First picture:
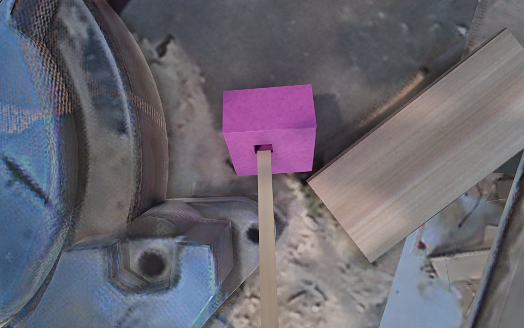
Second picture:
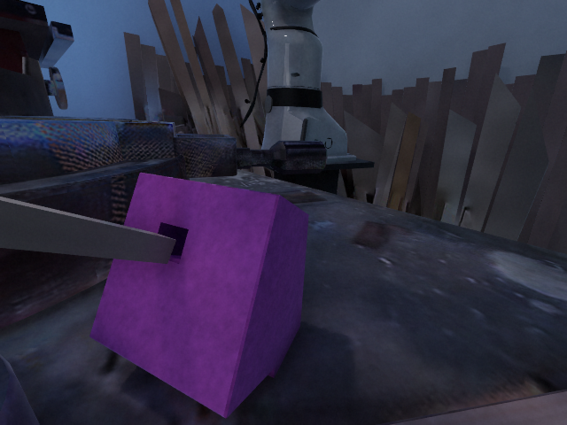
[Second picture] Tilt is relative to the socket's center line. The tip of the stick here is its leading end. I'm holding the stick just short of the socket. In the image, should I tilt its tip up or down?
Up

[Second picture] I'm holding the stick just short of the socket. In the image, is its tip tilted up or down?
Down

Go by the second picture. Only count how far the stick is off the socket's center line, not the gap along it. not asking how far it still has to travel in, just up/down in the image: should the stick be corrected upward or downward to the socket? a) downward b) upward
b

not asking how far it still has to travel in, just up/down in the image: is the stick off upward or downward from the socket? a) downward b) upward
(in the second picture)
a
